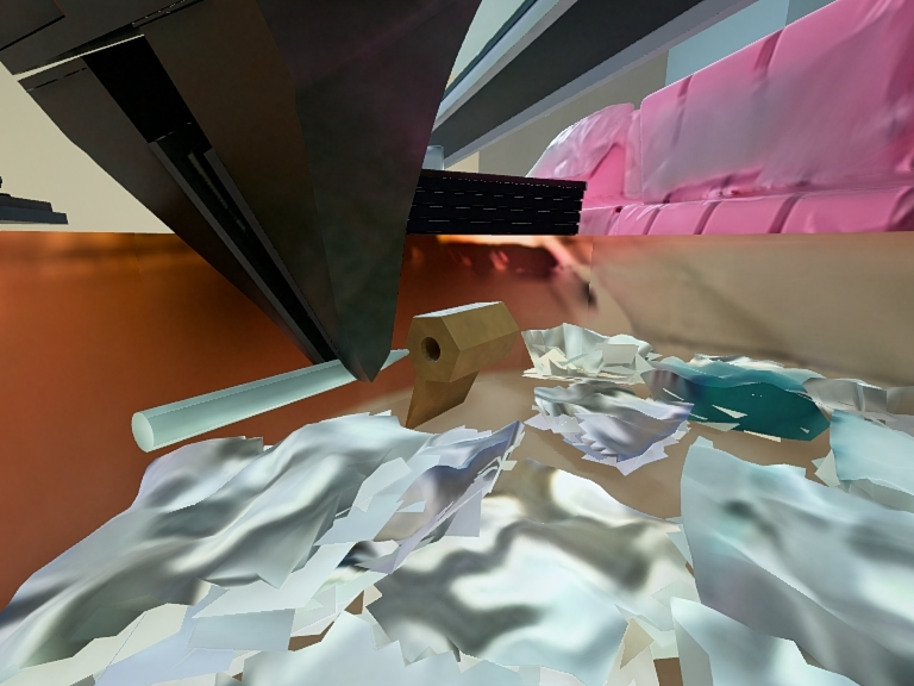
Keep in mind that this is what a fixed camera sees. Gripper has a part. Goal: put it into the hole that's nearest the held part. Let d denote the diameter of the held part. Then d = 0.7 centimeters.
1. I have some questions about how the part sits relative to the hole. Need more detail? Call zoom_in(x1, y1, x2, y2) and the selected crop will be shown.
zoom_in(350, 290, 470, 410)
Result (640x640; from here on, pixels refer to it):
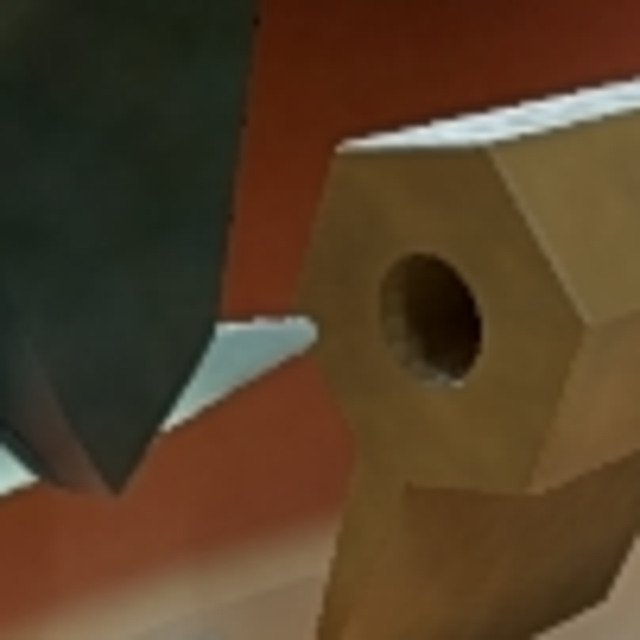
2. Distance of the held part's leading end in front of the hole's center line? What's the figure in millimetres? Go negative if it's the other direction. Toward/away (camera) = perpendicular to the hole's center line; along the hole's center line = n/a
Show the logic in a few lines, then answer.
Leading end at (307, 331), hole at (428, 320)
Gap along the axis ≈ 11.5 mm
Pushed straight in, it lands at (426, 295)
Its miss has a component of 5.5 px toward the viewer
Scale that way ≈ 10.59 px/mm
Offset = 5.5 / 10.59 = 0.5 mm
Answer: +0.5
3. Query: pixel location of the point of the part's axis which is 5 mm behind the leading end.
(260, 346)
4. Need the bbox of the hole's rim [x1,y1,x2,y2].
[377, 253, 481, 386]
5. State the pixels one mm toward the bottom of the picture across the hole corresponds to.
14.7
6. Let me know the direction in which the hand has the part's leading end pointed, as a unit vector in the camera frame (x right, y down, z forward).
[0.47, -0.16, 0.87]
